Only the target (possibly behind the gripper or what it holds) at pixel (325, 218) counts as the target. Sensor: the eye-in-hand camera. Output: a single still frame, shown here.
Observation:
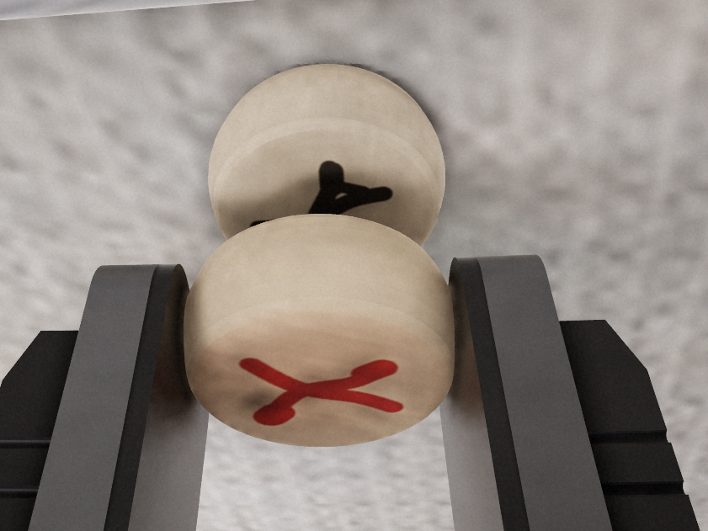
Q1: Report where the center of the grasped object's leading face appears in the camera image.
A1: (319, 290)

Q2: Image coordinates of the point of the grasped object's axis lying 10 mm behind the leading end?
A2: (319, 379)

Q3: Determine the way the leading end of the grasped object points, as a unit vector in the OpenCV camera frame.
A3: [0.03, -0.79, 0.62]

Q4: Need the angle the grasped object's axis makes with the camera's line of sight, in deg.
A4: 52°

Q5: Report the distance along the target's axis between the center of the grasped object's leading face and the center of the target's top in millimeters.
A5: 9.9 mm

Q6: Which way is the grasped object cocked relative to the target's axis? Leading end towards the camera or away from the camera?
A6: Towards

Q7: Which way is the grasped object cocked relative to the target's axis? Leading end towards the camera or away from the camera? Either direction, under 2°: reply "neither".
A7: Towards
